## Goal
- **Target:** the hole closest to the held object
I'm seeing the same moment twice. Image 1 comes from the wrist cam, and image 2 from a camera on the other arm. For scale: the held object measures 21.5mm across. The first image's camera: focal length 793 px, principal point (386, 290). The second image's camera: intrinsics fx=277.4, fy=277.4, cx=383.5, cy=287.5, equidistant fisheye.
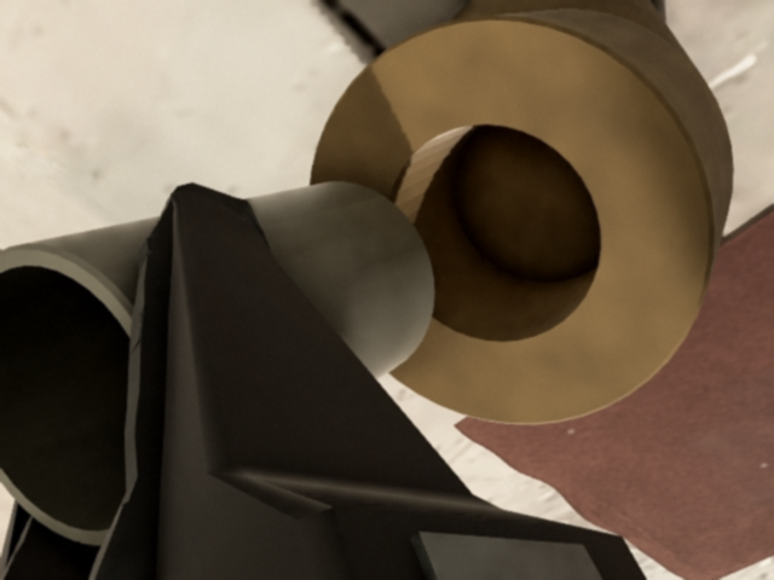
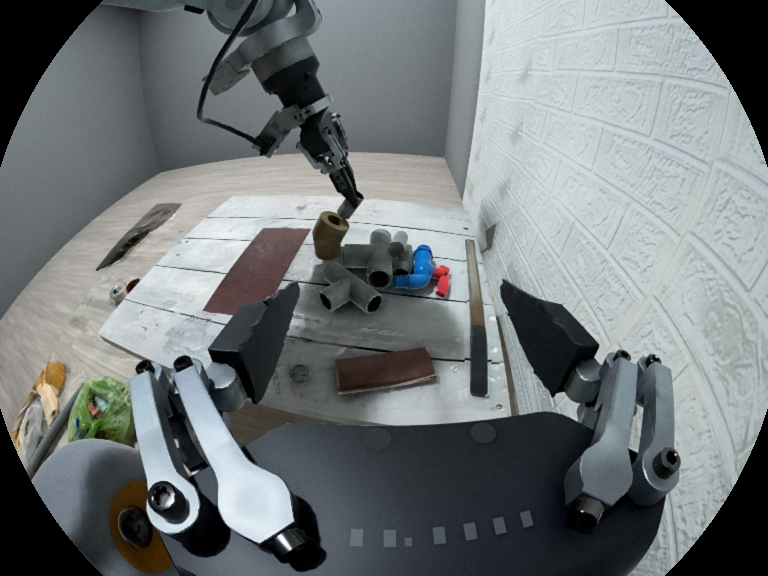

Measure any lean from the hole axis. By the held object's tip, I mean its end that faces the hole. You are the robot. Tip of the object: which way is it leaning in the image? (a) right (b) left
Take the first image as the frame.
a

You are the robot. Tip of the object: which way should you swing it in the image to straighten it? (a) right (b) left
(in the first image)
b

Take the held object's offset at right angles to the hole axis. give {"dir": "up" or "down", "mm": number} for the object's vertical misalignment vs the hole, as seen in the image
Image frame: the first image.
{"dir": "down", "mm": 5}

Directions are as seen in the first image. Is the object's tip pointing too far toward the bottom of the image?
Yes

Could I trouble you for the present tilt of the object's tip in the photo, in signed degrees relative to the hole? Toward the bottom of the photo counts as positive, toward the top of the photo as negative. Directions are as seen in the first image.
+5°
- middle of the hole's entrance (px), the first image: (487, 237)
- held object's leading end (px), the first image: (345, 280)
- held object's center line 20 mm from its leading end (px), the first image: (226, 330)
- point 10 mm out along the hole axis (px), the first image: (453, 265)
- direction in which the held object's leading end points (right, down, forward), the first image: [0.47, -0.22, 0.85]
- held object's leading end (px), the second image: (343, 214)
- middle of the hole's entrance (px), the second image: (335, 220)
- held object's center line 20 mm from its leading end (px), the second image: (350, 204)
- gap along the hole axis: 8 mm
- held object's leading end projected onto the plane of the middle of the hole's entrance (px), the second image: (340, 218)
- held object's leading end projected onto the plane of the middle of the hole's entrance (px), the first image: (376, 260)
